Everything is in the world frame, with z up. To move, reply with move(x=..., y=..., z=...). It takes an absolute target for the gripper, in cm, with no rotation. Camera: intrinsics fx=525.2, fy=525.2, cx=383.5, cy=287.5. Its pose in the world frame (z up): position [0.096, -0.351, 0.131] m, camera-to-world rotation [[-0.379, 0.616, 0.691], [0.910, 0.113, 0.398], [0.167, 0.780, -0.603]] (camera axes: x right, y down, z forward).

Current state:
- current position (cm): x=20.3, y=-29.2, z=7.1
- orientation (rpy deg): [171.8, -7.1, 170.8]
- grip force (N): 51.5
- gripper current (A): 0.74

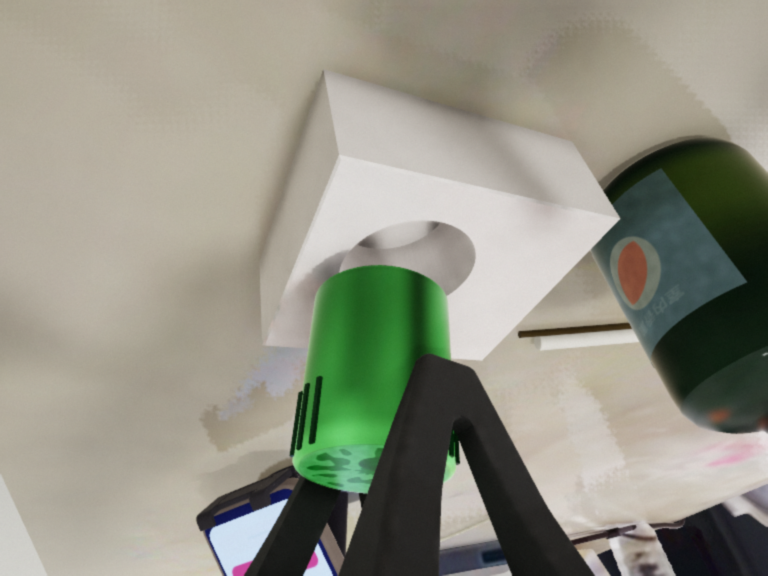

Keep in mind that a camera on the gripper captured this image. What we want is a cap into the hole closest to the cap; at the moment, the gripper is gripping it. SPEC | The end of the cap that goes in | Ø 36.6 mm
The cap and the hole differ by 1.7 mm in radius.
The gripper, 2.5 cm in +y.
move(x=20.3, y=-26.7, z=7.1)

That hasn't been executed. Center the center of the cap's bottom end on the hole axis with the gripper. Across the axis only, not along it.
move(x=19.9, y=-28.3, z=7.1)
